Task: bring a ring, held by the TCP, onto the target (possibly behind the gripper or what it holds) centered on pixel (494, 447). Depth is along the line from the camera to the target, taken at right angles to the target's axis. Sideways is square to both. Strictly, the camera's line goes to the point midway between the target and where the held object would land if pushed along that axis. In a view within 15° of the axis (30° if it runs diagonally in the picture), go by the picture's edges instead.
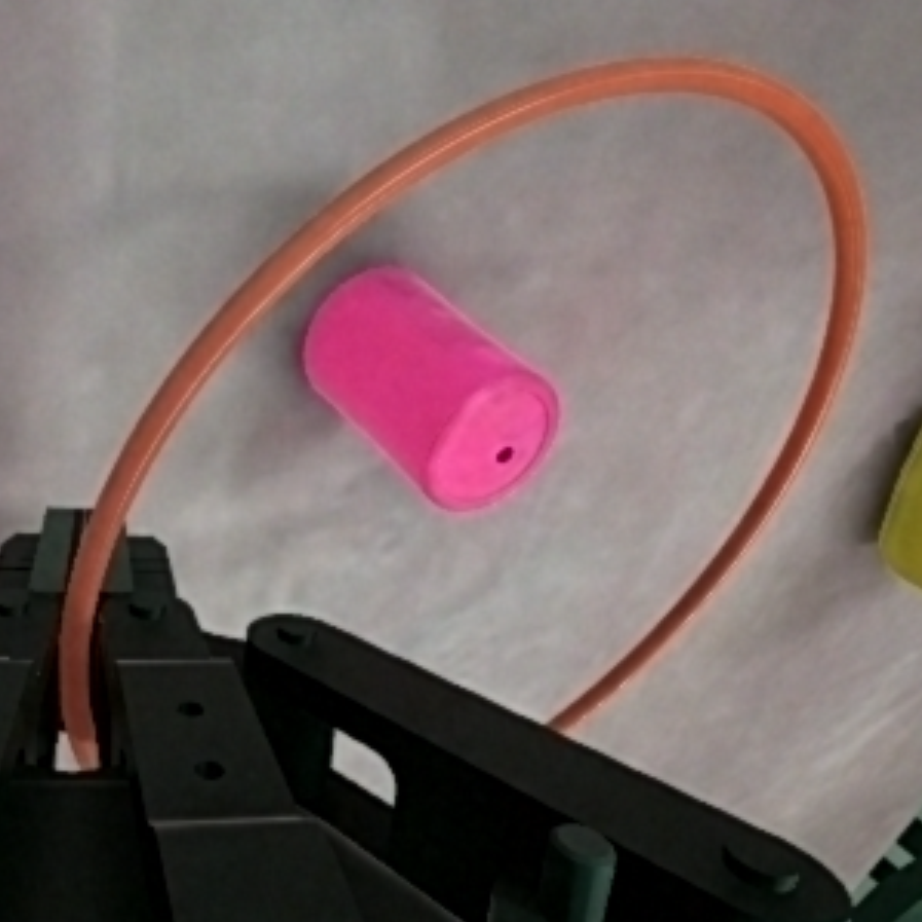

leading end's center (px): [481, 541]
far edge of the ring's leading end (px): [634, 654]

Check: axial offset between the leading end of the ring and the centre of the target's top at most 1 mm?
no
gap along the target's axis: 13 mm
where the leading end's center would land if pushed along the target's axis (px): [432, 497]

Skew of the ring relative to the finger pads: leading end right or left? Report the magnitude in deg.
Can't tell exactly from this view: probably between 41 degrees left and 11 degrees left. I'd look again from closer, or from another side.

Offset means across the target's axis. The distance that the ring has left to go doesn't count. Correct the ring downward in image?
No

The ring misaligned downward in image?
Yes

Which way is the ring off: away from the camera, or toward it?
toward

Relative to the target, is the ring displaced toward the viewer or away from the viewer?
Toward the viewer

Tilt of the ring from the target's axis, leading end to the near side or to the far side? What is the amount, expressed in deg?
3 degrees to the near side

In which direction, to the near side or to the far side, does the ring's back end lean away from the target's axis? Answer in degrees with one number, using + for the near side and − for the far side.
-3
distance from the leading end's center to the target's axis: 13 mm
